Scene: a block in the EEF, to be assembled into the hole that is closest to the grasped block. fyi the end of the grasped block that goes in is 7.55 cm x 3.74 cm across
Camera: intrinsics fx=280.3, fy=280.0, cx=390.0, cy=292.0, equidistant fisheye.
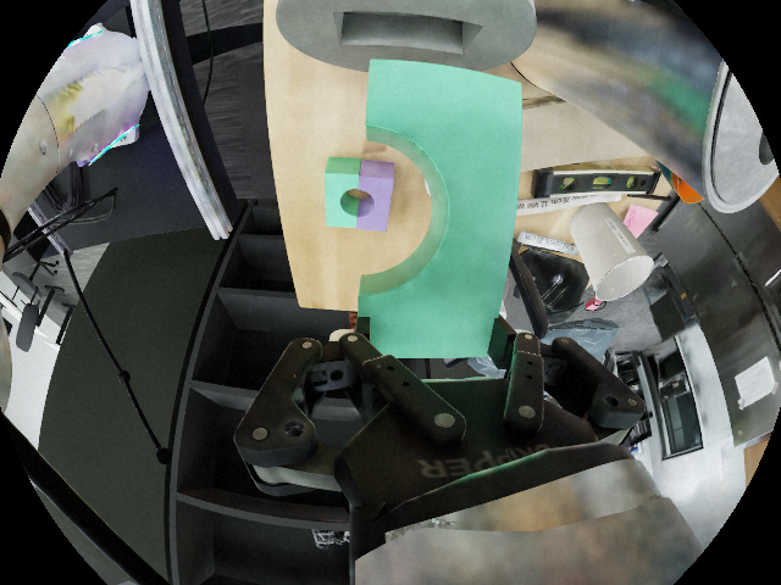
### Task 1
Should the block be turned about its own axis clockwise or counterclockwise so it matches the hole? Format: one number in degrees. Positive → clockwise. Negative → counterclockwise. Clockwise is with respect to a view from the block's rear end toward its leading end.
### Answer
-0.5
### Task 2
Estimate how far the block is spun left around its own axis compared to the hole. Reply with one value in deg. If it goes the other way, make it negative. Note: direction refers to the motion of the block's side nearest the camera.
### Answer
-0.5
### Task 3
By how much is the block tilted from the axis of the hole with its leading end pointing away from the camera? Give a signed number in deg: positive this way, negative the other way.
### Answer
+0.6
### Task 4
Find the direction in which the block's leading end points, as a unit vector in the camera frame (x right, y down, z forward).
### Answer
[0.05, -0.94, -0.33]
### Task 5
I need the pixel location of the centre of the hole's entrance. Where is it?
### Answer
[405, 31]
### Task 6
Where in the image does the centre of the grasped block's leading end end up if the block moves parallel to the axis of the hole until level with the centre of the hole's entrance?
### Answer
[442, 34]
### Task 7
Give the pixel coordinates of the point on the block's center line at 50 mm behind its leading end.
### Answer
[437, 165]
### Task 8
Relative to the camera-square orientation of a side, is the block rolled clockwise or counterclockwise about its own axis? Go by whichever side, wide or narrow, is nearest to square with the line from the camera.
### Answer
Clockwise
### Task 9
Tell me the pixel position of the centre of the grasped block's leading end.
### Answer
[441, 79]
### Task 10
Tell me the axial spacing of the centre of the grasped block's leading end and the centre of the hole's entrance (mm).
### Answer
31.2 mm
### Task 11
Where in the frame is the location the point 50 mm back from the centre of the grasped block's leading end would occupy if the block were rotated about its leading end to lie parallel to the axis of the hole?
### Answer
[437, 166]
